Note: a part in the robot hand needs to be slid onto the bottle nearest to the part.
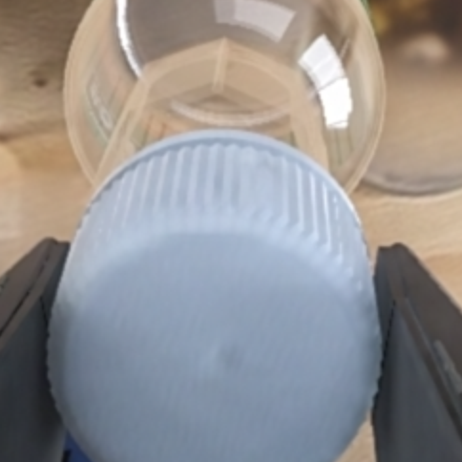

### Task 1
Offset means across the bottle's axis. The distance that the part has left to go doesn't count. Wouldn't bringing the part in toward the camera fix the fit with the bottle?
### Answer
Yes
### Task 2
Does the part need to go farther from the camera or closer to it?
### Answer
Closer to the camera, by 6 mm.
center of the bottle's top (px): (210, 197)
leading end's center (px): (220, 269)
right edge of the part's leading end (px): (367, 282)
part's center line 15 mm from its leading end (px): (216, 330)
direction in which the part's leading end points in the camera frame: [0.00, -0.26, 0.96]
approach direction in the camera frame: [0.00, -0.26, 0.97]
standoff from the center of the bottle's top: 6 mm
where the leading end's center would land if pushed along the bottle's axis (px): (222, 248)
